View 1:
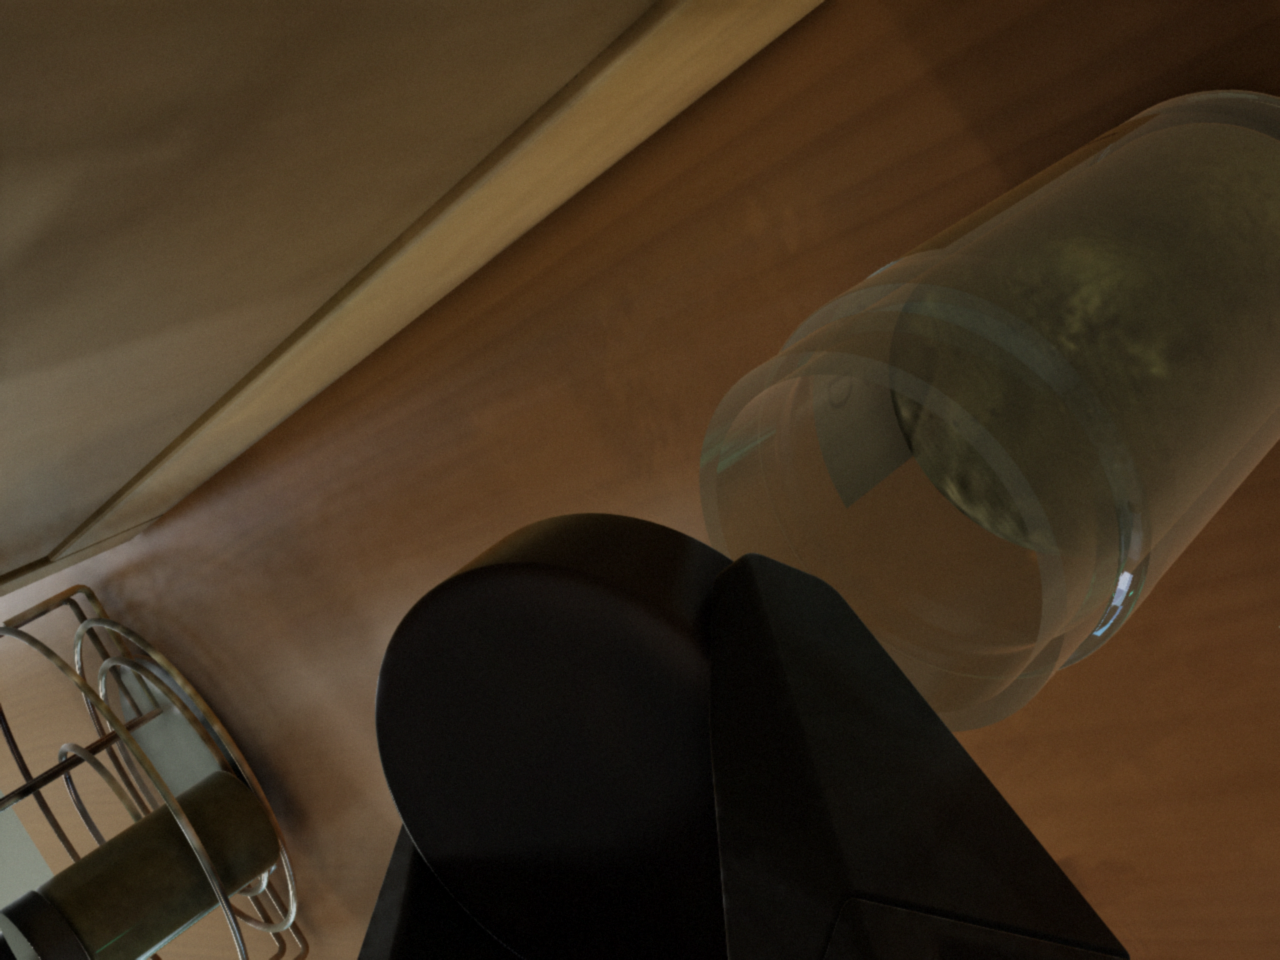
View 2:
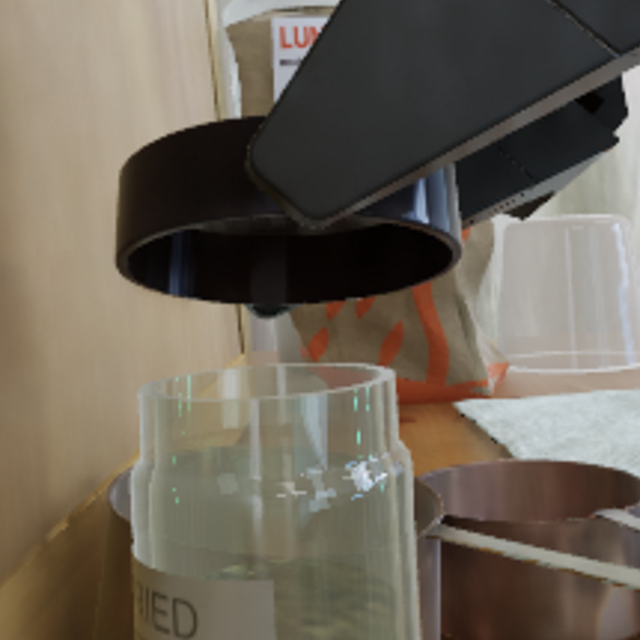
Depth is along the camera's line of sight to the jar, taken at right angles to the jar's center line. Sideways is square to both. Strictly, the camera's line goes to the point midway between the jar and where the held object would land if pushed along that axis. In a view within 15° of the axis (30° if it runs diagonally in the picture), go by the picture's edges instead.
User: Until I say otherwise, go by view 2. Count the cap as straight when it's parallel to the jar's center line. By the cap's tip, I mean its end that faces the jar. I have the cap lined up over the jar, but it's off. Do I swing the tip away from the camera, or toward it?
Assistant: Away from the camera.
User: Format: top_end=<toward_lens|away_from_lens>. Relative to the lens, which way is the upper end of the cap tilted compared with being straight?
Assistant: top_end=away_from_lens
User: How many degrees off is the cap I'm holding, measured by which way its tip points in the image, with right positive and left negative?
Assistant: -1.7°
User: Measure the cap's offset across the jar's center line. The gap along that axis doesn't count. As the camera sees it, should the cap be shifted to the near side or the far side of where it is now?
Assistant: the far side
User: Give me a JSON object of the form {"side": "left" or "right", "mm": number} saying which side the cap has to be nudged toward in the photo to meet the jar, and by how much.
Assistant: {"side": "left", "mm": 3.8}
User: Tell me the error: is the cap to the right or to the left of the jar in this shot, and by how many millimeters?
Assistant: To the right, 3.8 millimeters
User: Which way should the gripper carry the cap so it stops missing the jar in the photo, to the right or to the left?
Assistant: It should carry it to the left.
